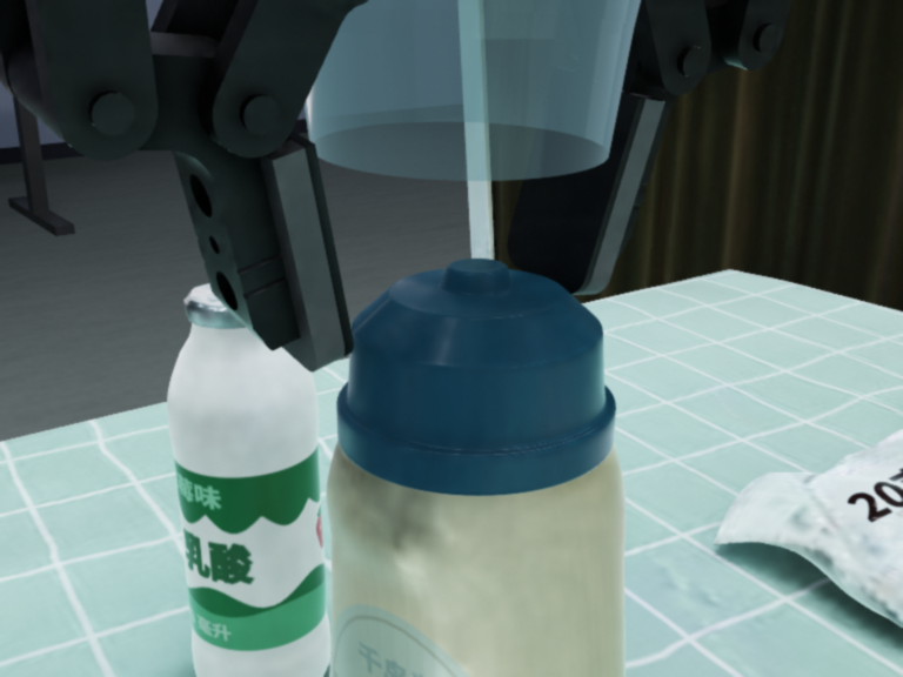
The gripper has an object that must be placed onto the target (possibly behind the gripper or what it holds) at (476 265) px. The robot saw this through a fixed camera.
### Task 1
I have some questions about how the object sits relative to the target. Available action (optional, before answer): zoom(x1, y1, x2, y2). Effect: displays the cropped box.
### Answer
zoom(290, 0, 780, 490)
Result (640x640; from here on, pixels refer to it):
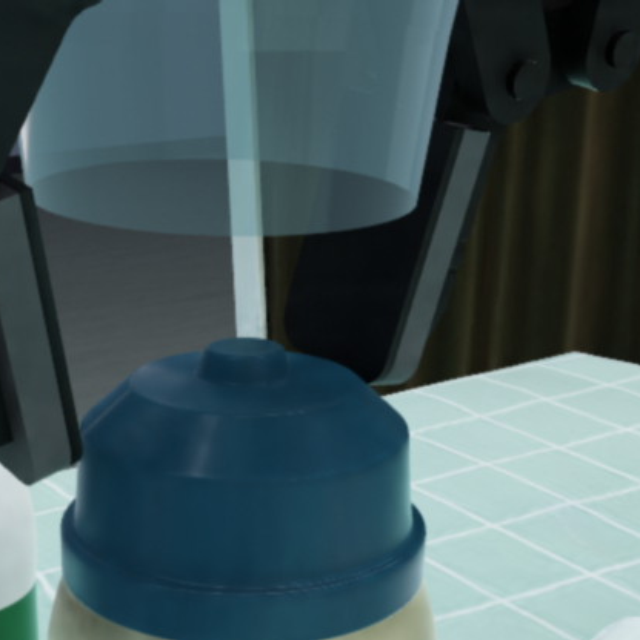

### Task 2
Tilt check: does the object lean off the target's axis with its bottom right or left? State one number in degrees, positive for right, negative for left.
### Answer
-2

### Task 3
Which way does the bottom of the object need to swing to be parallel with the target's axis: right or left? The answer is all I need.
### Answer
right
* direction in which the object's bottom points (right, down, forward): [-0.02, 0.93, 0.37]
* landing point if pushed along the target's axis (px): [222, 346]

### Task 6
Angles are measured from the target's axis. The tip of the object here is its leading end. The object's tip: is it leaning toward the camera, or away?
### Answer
away

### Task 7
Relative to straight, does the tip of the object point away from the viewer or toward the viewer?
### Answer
away
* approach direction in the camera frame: [0.01, 0.94, 0.33]
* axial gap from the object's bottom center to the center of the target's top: 19.6 mm
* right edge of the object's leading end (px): [416, 197]
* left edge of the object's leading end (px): [26, 187]
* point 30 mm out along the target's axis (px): [243, 106]
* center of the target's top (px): [243, 346]
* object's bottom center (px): [221, 192]
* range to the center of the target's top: 17.6 cm
